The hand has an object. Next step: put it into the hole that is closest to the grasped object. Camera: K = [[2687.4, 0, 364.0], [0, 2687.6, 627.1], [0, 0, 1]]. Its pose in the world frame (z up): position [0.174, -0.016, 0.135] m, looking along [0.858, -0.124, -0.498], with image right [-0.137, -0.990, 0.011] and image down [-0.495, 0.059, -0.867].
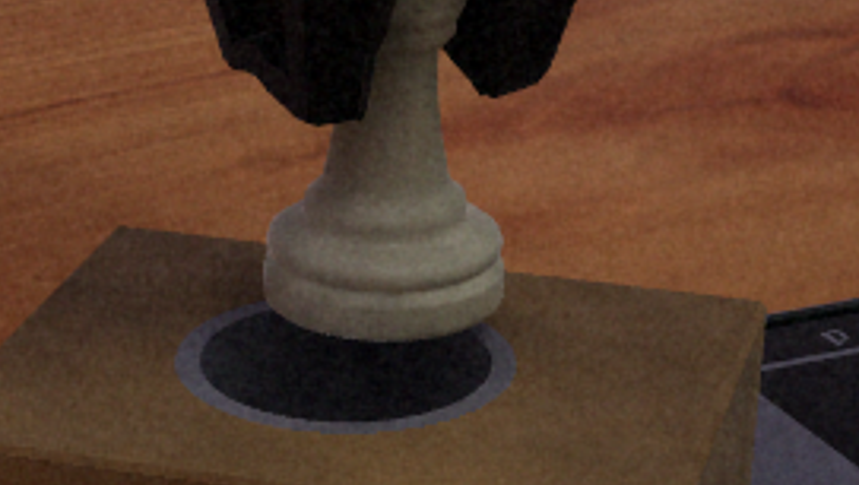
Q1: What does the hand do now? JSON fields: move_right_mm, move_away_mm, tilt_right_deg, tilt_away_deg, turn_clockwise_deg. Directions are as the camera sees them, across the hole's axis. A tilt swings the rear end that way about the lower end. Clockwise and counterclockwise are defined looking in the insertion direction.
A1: {"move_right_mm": -2.7, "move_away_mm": -6.1, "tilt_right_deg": 0, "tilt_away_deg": 0, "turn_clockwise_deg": 0}
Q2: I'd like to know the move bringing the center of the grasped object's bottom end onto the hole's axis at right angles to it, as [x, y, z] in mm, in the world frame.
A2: [-5.7, 3.6, 0.0]
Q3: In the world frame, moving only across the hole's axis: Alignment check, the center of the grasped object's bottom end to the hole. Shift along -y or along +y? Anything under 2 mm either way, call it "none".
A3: +y
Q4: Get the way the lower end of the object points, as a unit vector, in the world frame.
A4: [-0.01, 0.01, -1.00]
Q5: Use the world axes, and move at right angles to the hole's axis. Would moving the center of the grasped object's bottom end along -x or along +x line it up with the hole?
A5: -x
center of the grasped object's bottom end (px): (383, 295)
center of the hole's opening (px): (345, 359)
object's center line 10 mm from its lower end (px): (386, 167)
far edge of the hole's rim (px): (347, 301)
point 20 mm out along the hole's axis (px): (347, 95)
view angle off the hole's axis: 65.8 degrees
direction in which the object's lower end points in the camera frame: [-0.02, 0.87, 0.49]
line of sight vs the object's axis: 67.5 degrees
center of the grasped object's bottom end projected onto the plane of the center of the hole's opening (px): (382, 326)
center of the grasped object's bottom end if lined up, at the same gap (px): (345, 327)
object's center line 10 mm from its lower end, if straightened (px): (385, 168)
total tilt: 0.5 degrees
